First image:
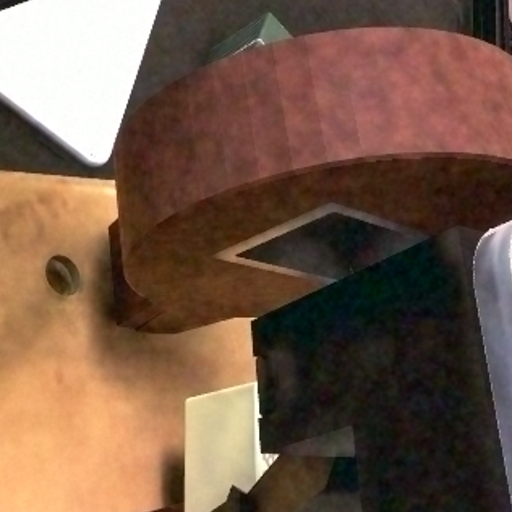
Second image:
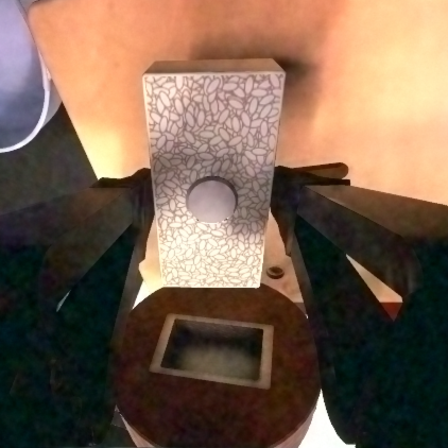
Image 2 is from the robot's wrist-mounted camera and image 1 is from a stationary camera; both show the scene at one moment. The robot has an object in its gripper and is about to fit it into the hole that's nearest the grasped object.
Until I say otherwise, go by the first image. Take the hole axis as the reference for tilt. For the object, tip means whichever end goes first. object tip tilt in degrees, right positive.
7
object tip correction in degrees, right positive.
-7
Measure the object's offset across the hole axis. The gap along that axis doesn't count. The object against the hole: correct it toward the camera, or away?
toward the camera
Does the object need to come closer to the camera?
Yes.
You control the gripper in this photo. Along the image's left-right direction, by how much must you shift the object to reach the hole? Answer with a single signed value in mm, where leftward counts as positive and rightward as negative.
-14.0 mm
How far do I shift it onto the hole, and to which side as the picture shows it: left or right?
14.0 mm to the right
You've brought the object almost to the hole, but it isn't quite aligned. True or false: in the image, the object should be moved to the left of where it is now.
False
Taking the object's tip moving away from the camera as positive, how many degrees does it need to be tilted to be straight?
2°
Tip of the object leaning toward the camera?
Yes
